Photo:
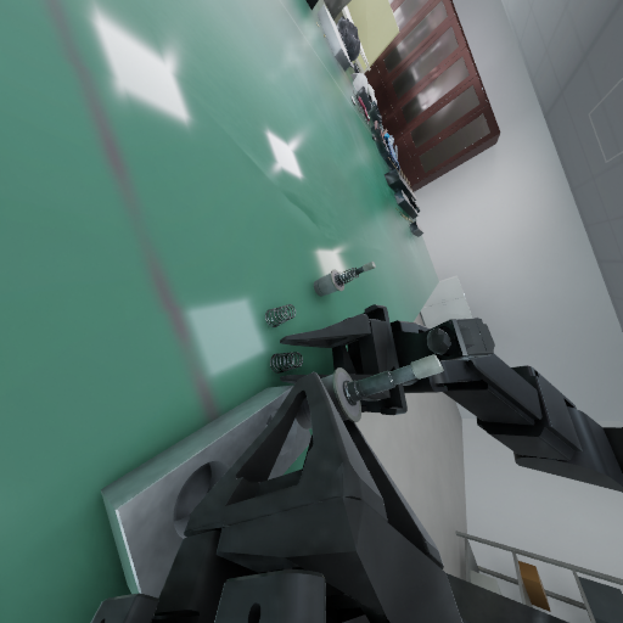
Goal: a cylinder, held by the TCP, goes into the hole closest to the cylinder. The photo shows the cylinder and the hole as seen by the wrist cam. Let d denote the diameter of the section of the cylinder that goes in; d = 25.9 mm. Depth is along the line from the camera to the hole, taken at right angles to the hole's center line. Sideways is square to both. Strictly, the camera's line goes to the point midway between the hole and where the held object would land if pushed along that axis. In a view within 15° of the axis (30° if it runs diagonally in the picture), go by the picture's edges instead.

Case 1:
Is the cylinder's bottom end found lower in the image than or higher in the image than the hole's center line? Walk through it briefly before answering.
Leading end at [304, 408], hole at [281, 430]
Gap along the axis ≈ 23.4 mm
Pushed straight in, it lands at [279, 408]
Its miss has a component of 21.8 px toward the top of the picture
Scale that way ≈ 1.61 px/mm
Offset = 21.8 / 1.61 = 13.5 mm
Answer: Higher

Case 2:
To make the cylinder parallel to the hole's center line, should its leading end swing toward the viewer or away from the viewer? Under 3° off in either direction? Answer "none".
Away

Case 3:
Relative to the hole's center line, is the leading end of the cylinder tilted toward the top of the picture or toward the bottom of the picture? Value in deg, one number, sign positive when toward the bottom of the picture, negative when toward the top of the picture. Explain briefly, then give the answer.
Leading end at [304, 408]
50 mm back along its center line: [376, 383]
If it were straight, that would be at [377, 407]
The difference has a component of 25.3 px toward the top of the picture
At about 2.04 px/mm, that's 25.3 / 2.04 = 12.4 mm
Its back end leans asin(12.4 / 50) = 14° that way, so its leading end points toward the bottom of the picture
Answer: 14

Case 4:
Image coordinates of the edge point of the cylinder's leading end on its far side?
[314, 409]

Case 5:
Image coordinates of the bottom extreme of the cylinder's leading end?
[307, 429]

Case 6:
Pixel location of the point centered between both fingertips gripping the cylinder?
[319, 390]

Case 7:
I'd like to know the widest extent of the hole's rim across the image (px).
49 px

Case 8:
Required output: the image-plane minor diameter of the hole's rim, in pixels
31 px

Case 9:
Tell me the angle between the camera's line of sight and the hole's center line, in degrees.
42°

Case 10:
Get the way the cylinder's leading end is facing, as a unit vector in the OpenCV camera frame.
[-0.81, 0.44, 0.37]

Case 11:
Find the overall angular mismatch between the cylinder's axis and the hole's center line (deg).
16°
